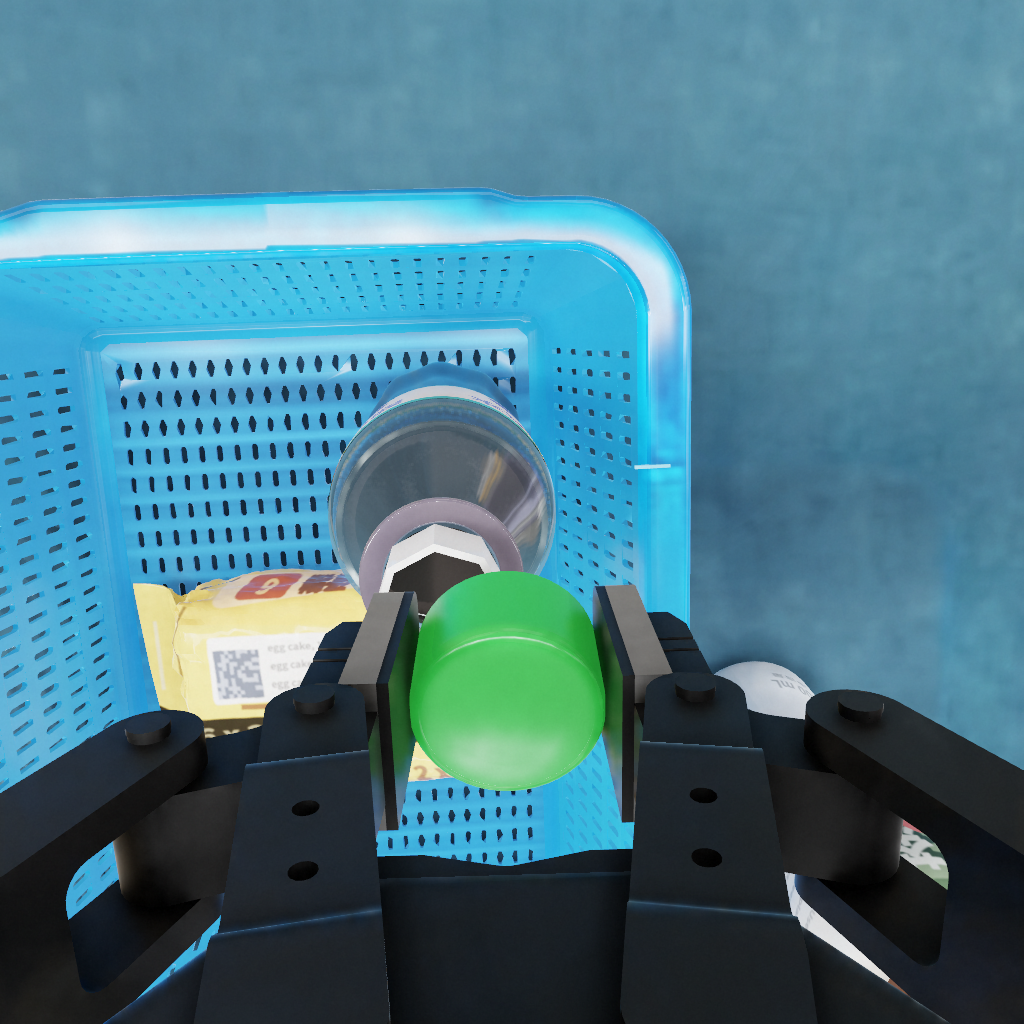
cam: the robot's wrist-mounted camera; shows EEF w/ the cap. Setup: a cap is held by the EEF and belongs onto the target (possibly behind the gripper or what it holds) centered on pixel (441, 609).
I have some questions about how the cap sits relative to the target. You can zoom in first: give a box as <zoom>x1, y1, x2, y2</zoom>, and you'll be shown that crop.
<zoom>270, 420, 680, 830</zoom>
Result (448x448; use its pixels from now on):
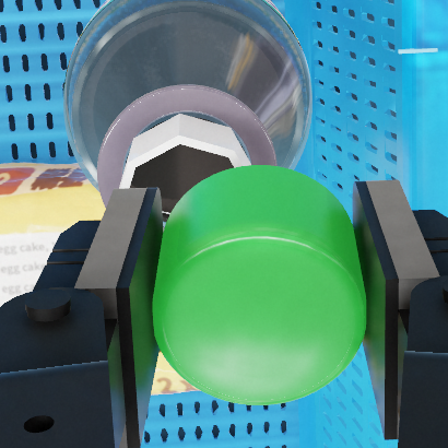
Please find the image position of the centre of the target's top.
(187, 207)
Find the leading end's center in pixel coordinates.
(258, 251)
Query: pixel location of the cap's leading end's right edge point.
(356, 246)
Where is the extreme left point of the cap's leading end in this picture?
(161, 256)
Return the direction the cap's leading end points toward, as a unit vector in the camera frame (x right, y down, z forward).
[-0.01, -0.40, 0.92]
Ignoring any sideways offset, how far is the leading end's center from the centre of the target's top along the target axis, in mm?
16.0 mm
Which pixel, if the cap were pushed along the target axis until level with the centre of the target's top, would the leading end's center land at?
(253, 218)
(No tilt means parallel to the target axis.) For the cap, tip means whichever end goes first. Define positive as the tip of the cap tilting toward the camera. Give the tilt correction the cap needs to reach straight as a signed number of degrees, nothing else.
-11
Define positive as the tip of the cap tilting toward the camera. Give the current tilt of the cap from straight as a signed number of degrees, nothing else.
11
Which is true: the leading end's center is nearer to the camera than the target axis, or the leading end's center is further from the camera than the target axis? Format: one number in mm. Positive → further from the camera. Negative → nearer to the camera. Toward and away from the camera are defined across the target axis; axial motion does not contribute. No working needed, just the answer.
3.0
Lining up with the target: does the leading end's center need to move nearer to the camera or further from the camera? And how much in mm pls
3.0 mm nearer
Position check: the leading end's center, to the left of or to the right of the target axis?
right
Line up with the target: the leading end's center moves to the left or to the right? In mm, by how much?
11.1 mm left
